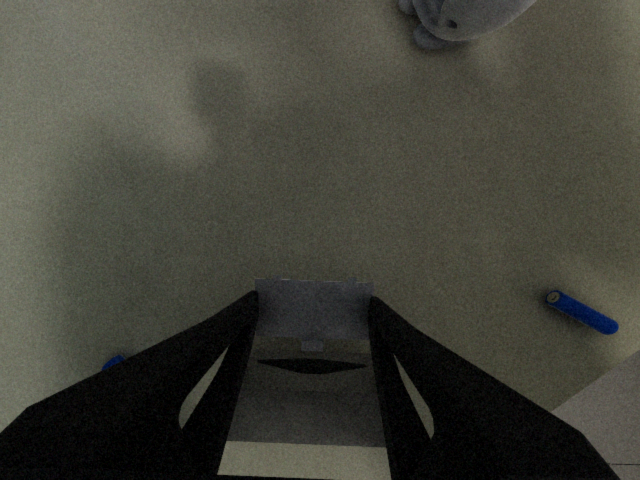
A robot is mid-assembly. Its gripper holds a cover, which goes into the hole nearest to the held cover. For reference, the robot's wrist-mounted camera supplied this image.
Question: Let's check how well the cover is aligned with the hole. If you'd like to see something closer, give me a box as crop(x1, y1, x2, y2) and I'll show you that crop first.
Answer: crop(190, 270, 400, 480)
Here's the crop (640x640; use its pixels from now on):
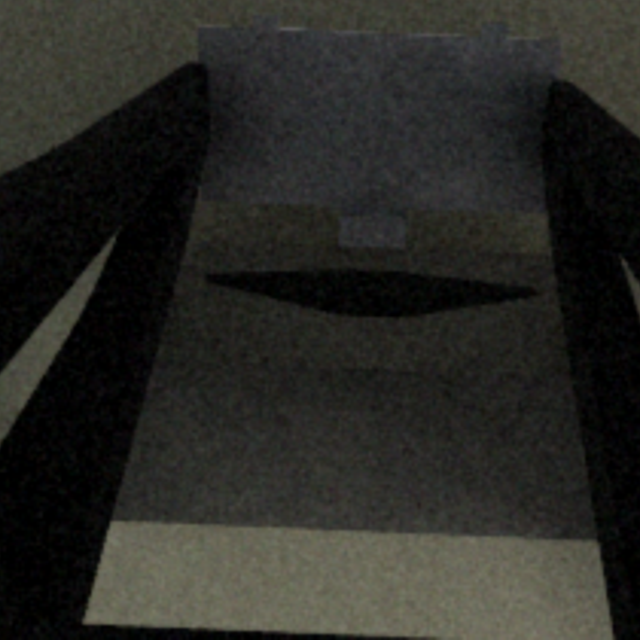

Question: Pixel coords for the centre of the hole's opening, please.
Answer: [371, 292]

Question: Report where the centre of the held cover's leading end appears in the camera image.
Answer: [372, 238]

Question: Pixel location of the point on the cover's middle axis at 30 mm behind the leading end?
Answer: [378, 71]

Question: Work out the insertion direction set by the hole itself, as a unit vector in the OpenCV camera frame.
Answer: [-0.05, 0.96, 0.28]

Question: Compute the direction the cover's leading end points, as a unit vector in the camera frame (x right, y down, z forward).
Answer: [-0.04, 0.98, 0.20]

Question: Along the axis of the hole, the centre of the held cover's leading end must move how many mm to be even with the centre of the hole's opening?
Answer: 21 mm

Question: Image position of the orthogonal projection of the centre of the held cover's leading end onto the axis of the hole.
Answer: [375, 197]

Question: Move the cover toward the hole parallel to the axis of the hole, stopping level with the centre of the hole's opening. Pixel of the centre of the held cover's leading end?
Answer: [367, 338]

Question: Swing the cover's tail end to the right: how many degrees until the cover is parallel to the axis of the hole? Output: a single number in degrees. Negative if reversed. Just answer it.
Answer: 0.4

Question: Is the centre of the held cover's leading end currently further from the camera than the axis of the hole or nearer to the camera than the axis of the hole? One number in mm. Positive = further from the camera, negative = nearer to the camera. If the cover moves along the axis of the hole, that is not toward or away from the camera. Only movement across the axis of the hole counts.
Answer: -10

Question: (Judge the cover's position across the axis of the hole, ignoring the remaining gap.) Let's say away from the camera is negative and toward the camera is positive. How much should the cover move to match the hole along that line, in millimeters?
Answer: -10 mm

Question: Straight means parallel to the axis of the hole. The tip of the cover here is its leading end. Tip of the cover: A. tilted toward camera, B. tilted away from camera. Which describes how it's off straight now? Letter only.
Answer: A

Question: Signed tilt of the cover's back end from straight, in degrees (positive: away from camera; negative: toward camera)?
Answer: +4.5°
